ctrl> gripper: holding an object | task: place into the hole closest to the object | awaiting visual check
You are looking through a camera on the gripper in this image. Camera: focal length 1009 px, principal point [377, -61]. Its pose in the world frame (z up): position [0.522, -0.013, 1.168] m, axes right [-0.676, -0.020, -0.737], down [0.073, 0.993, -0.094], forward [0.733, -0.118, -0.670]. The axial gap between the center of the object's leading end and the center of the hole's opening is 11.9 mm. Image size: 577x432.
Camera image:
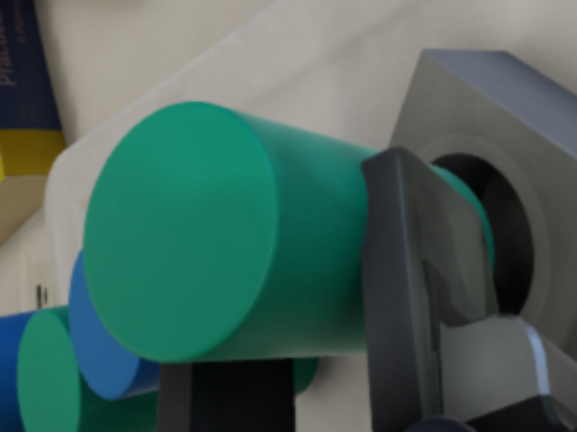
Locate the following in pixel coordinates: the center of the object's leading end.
[412, 254]

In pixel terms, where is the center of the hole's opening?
[463, 244]

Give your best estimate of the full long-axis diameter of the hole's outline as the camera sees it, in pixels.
188

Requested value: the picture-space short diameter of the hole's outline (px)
130

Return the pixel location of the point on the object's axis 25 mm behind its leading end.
[330, 245]

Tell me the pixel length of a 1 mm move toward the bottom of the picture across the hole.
6.1

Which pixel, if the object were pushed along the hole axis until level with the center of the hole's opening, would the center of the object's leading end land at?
[462, 246]

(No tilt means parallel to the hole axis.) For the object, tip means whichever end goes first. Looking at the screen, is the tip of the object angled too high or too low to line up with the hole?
Too low

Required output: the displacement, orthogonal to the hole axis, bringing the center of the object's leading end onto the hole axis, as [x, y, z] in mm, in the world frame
[-0.2, -0.4, 0.0]

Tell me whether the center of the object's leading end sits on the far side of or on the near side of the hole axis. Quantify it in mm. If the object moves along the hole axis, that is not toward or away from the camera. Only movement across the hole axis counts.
0 mm

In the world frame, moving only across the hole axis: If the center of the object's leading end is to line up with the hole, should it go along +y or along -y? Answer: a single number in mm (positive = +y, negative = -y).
0

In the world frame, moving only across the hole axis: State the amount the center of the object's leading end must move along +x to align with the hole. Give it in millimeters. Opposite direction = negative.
0

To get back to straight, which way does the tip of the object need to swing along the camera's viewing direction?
Toward the camera

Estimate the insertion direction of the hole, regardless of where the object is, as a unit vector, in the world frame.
[0.00, 0.00, -1.00]
